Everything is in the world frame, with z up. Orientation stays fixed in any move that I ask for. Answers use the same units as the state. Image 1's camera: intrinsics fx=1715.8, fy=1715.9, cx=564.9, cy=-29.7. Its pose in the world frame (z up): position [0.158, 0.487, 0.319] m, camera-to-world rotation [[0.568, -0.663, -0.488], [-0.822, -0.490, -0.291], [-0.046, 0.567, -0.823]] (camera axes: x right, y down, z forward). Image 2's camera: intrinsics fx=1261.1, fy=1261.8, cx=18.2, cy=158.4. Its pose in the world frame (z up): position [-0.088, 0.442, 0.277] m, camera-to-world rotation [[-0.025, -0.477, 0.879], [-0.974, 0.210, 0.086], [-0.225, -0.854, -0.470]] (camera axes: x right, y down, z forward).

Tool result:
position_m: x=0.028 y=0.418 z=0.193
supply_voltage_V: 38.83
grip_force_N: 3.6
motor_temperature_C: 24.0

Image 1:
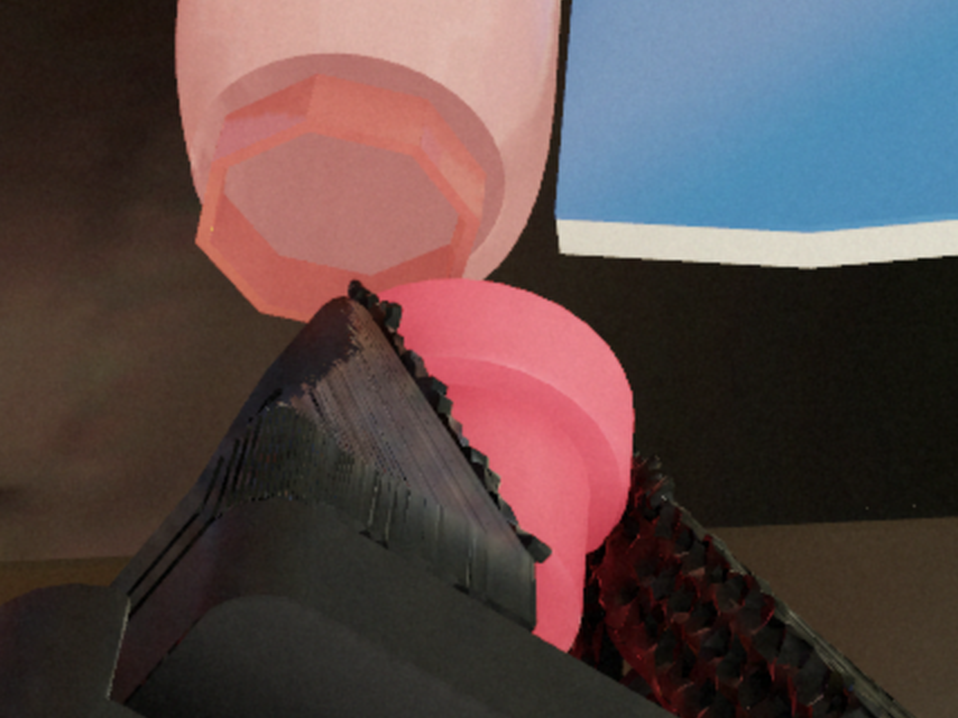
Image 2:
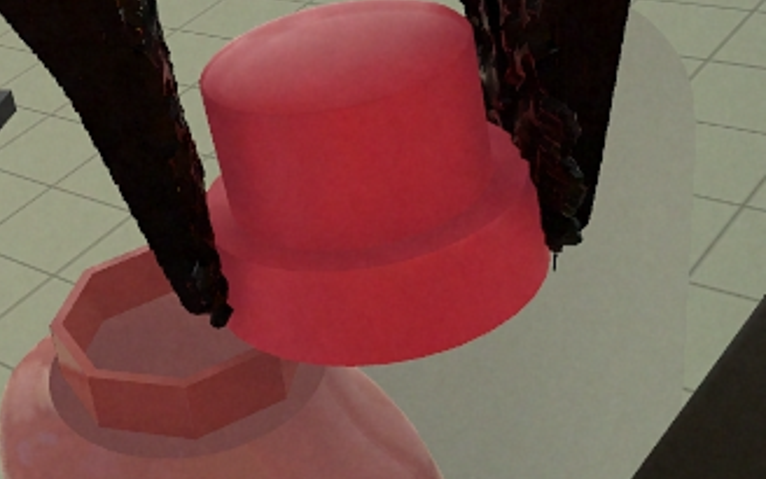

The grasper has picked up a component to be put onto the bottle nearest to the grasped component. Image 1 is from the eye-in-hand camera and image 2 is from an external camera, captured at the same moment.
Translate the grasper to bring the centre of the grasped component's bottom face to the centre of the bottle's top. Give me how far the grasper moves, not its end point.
x=0.008 y=0.023 z=-0.006
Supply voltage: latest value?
38.83 V
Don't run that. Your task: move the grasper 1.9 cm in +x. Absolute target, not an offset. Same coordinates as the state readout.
x=0.047 y=0.418 z=0.193
